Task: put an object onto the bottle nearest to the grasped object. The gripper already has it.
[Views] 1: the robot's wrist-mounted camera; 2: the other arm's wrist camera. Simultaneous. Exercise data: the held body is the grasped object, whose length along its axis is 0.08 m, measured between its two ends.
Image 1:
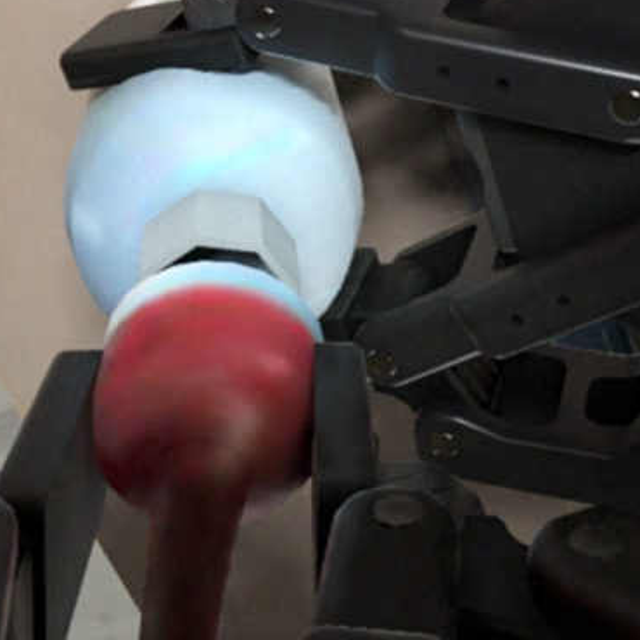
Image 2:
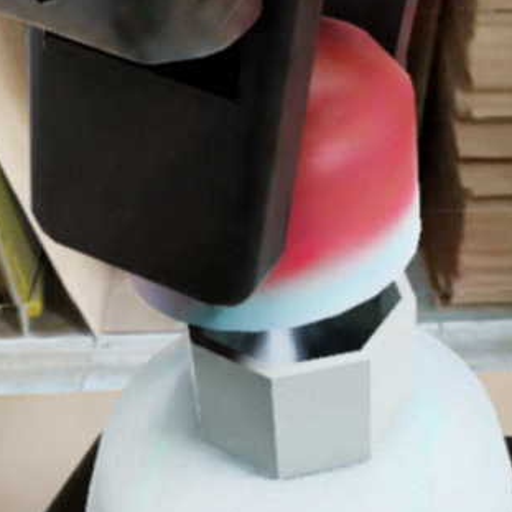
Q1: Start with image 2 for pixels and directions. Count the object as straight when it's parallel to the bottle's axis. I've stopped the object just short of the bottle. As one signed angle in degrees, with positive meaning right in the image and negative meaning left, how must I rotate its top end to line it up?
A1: 2°

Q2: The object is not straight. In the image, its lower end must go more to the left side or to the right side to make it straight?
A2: left

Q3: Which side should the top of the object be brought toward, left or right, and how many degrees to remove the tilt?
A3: Right, 2°

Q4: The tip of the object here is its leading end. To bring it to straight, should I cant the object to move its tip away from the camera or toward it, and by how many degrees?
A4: Tip away from the camera, 6°

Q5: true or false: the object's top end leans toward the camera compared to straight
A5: false

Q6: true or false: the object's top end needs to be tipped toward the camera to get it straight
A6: true

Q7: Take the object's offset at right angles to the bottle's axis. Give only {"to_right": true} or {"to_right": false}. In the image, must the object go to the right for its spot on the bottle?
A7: {"to_right": true}

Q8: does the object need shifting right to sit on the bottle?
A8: yes

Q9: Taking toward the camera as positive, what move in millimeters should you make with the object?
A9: 1.0 mm

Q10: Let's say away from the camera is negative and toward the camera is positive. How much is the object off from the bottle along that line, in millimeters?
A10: -1.0 mm
